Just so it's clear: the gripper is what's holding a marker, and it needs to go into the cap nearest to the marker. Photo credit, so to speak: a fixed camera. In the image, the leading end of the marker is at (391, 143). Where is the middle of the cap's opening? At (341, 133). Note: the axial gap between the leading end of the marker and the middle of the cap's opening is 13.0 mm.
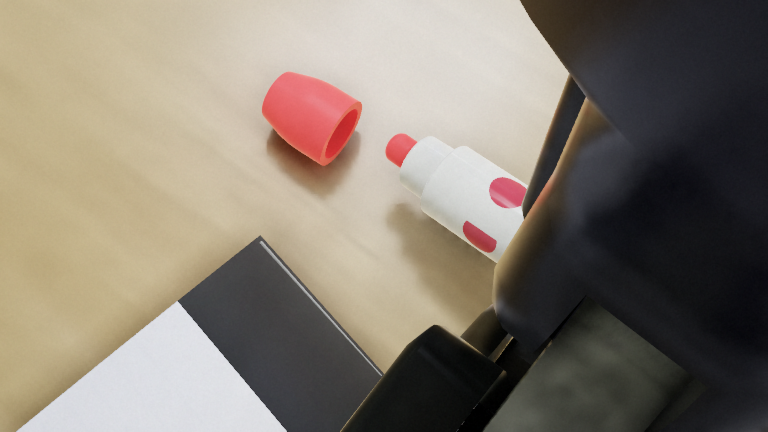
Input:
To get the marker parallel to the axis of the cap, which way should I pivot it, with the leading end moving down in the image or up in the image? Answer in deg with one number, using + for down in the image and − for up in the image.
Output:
2

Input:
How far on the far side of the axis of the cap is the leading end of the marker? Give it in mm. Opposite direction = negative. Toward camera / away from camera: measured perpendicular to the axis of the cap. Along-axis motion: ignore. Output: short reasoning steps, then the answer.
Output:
Leading end at (391, 143), cap at (341, 133)
Gap along the axis ≈ 13.0 mm
Pushed straight in, it lands at (343, 113)
Its miss has a component of 8.7 px towards the camera
Scale that way ≈ 1.17 px/mm
Offset = 8.7 / 1.17 = 7.4 mm
Final answer: -7.4

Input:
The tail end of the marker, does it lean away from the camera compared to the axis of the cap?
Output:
No

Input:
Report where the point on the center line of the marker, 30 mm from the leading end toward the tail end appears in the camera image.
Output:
(500, 216)

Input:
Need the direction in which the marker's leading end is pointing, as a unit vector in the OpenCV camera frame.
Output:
[-0.75, -0.54, 0.37]

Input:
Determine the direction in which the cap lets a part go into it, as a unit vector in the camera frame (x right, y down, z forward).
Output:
[-0.83, -0.53, 0.17]

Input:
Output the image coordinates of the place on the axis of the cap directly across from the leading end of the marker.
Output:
(387, 162)

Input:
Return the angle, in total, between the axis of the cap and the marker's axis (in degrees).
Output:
13°

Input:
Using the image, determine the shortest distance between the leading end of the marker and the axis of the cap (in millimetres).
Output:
8.5 mm
